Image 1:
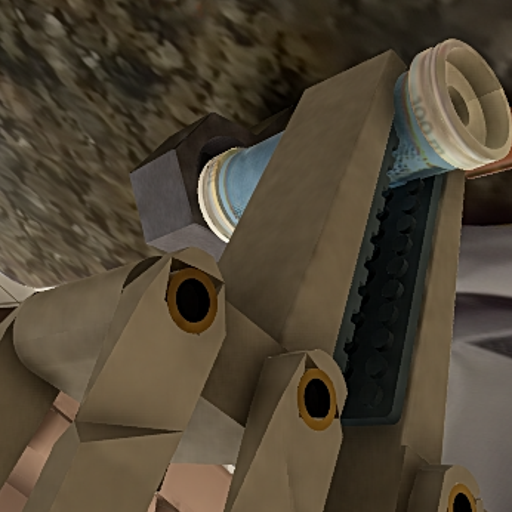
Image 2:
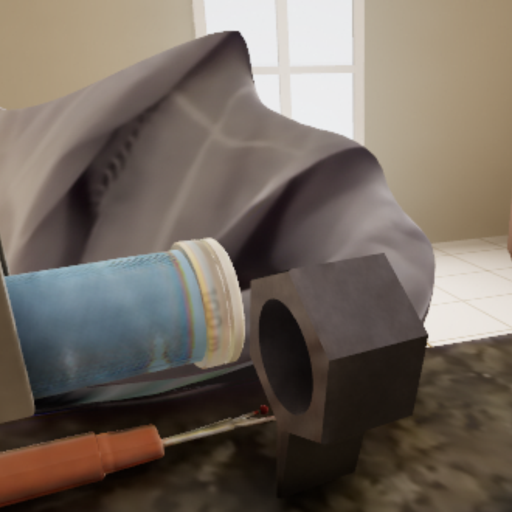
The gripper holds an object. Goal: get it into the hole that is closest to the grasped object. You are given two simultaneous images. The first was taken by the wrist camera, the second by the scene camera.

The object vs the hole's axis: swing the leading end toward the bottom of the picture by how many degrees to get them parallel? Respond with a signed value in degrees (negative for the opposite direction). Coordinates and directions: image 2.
-0.1
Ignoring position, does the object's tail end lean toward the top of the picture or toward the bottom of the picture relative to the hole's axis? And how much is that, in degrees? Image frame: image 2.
Up, 0.1 degrees
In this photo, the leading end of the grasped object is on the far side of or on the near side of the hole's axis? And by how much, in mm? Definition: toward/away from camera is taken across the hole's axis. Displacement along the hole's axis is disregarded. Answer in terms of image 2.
Near side, 8 mm
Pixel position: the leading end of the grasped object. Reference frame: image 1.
[233, 200]
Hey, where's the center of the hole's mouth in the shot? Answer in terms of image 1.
[232, 178]
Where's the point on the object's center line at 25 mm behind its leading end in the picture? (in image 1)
[315, 166]
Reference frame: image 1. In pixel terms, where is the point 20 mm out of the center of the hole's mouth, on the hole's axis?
[288, 152]
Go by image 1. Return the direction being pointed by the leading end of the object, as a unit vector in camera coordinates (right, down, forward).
[-0.64, 0.34, 0.68]
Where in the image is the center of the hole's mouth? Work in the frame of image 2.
[283, 357]
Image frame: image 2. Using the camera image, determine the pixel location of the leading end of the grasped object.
[222, 300]
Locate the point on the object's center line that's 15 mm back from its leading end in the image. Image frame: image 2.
[129, 317]
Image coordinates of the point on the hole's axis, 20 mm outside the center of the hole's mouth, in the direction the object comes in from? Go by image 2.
[178, 383]
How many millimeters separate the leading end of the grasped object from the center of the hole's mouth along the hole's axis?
12 mm
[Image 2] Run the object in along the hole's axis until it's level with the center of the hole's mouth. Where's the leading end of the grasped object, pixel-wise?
[287, 287]
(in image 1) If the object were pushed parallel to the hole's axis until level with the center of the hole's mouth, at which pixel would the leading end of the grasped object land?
[201, 214]
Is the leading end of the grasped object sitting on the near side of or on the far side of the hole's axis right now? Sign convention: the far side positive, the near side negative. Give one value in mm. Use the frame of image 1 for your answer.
-14
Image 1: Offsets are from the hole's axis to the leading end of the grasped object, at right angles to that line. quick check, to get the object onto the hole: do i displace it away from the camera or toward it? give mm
away from the camera, 14 mm
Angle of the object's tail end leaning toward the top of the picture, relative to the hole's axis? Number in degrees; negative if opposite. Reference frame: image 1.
-0.4
